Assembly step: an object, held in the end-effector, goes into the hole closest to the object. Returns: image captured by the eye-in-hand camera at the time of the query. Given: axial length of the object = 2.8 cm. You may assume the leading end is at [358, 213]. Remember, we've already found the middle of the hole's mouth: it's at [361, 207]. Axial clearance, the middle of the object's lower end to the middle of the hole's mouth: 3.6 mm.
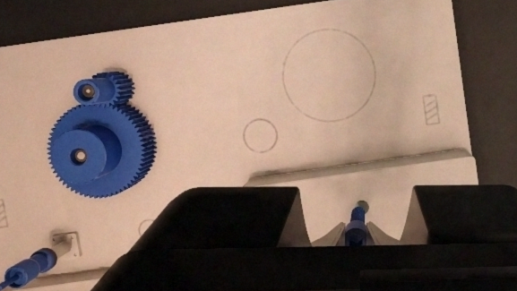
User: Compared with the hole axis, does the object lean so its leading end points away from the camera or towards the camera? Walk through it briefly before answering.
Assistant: If it were straight, the object would be seen about 31° from end-on
It's seen about 26° from end-on
Its back end leans 31 - 26 = 5° towards the camera, so its leading end points away from the camera
=> Away
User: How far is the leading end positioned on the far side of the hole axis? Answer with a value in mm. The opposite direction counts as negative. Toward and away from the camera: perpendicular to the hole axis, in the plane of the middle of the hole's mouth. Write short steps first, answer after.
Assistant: Leading end at [358, 213], hole at [361, 207]
Gap along the axis ≈ 3.6 mm
Pushed straight in, it lands at [358, 209]
Its miss has a component of 2.5 px away from the camera
Scale that way ≈ 1.56 px/mm
Offset = 2.5 / 1.56 = 1.6 mm
=> +1.6
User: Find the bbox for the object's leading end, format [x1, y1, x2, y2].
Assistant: [351, 206, 365, 220]
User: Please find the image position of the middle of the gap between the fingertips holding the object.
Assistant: [354, 229]
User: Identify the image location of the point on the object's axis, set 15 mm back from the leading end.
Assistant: [356, 226]
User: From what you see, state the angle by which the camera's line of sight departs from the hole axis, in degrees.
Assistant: 30
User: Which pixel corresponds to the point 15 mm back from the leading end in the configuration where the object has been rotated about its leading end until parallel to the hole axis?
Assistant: [356, 228]
